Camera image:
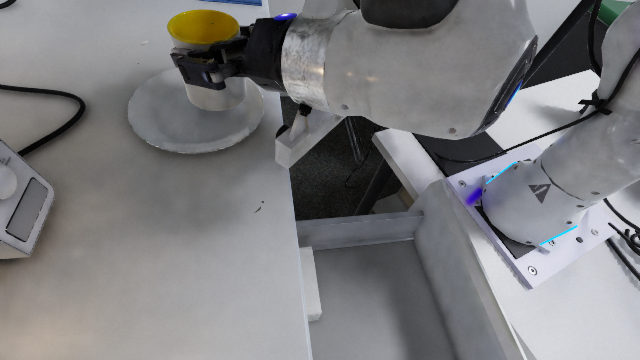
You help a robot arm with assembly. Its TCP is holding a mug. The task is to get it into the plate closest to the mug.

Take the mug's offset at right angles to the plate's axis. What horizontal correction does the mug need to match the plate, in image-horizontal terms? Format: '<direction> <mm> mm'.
left 28.4 mm

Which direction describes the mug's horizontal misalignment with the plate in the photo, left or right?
Right

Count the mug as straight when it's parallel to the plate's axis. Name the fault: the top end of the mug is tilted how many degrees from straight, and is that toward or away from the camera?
2 degrees away from the camera

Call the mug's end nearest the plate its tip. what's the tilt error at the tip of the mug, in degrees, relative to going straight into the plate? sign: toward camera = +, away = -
+2°
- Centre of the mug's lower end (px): (218, 92)
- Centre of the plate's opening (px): (199, 103)
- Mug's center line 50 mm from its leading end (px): (211, 60)
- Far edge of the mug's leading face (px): (213, 76)
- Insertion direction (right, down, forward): [-0.14, 0.56, 0.82]
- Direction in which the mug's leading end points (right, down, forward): [-0.11, 0.59, 0.80]
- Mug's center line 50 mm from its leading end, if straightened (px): (212, 61)
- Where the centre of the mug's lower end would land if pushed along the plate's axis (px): (219, 101)
